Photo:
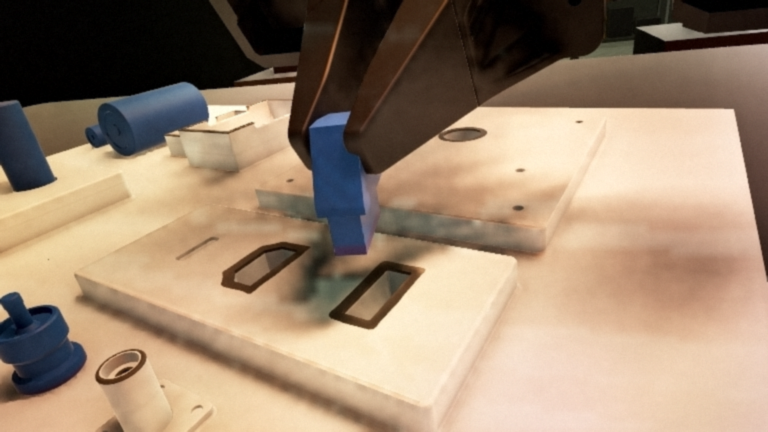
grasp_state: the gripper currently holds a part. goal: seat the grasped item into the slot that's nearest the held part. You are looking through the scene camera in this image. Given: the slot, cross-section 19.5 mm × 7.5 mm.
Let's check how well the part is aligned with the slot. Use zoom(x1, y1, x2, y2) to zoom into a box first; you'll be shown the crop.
zoom(230, 100, 520, 390)
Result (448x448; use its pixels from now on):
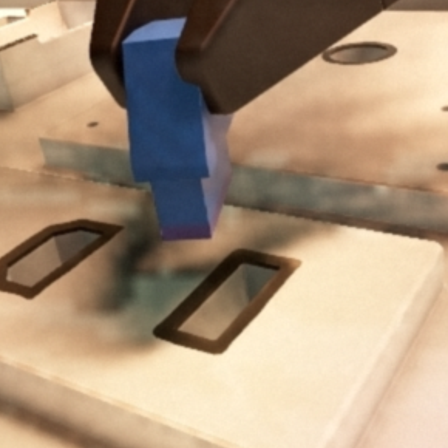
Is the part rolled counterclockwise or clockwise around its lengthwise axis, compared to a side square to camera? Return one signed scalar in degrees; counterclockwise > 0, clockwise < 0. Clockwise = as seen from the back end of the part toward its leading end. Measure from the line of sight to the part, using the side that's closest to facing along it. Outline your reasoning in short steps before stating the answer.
Across its leading end, its midline runs from (177, 207) to (223, 204)
Square to the camera, that would run from (177, 210) to (223, 201)
So it's rolled about 16° clockwise
=> -16
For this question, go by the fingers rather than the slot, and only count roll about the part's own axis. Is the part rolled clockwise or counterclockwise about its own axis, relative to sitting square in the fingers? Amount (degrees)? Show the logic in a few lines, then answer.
Across its leading end, its midline runs from (177, 207) to (223, 204)
Square in the fingers, that would run from (180, 203) to (220, 208)
So it's rolled about 20° counterclockwise
=> Counterclockwise, 20 degrees
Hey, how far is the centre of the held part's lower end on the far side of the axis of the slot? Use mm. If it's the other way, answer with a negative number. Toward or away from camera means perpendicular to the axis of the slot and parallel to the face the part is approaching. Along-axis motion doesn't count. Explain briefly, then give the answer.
Leading end at (200, 205), slot at (229, 296)
Gap along the axis ≈ 14.7 mm
Pushed straight in, it lands at (214, 290)
Its miss has a component of 7.7 px away from the camera
Scale that way ≈ 3.81 px/mm
Offset = 7.7 / 3.81 = 2.0 mm
=> 2.0
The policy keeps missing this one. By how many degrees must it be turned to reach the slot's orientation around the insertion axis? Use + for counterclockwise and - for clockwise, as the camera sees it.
-23°
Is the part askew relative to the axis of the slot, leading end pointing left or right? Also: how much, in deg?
Right, 1 degree
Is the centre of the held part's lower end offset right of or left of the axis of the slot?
Left
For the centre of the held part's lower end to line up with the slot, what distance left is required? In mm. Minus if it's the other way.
-2.1
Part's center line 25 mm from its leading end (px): (167, 34)
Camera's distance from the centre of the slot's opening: 10.7 cm
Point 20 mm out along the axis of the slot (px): (210, 176)
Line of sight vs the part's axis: 62 degrees
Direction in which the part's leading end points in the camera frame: [0.14, 0.89, 0.44]
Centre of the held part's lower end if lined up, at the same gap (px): (215, 209)
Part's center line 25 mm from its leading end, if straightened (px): (170, 33)
